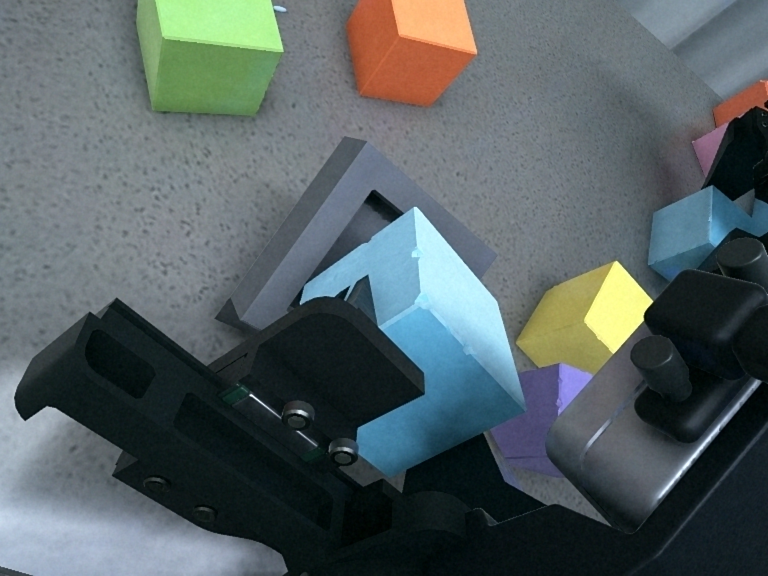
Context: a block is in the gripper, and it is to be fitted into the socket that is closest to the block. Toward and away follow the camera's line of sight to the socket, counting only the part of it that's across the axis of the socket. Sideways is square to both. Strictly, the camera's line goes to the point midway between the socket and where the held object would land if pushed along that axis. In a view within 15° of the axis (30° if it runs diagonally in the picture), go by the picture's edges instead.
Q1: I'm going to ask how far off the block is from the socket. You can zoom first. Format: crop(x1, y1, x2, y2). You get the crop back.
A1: crop(200, 110, 540, 450)
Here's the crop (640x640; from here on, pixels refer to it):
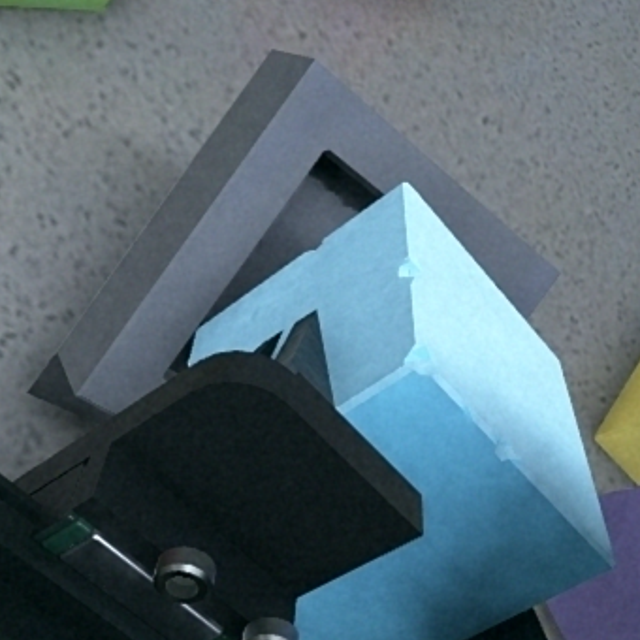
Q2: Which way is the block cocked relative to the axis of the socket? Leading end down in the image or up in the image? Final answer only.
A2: Up
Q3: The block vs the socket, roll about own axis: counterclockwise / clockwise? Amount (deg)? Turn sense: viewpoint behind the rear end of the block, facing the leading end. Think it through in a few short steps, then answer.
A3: Across its leading end, its midline runs from (279, 408) to (487, 274)
Matched to the socket, that would run from (293, 419) to (474, 261)
So it's rolled about 9° clockwise
=> Clockwise, 9°
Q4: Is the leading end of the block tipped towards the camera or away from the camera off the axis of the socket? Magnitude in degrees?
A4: Away, 8°
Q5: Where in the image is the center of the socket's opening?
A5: (342, 331)
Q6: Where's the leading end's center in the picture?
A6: (378, 344)
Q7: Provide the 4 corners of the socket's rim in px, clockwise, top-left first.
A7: (326, 146), (502, 290), (355, 490), (160, 377)
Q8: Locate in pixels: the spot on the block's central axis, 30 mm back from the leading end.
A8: (381, 437)
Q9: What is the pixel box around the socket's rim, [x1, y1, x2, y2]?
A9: [160, 146, 502, 490]
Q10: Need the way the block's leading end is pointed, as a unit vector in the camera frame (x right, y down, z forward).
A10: [0.01, -0.57, 0.82]
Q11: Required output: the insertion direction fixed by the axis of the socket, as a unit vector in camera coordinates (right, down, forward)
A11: [-0.39, -0.33, 0.86]
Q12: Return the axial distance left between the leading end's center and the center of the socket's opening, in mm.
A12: 16.3 mm
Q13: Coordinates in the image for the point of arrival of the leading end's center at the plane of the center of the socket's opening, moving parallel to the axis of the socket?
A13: (348, 320)
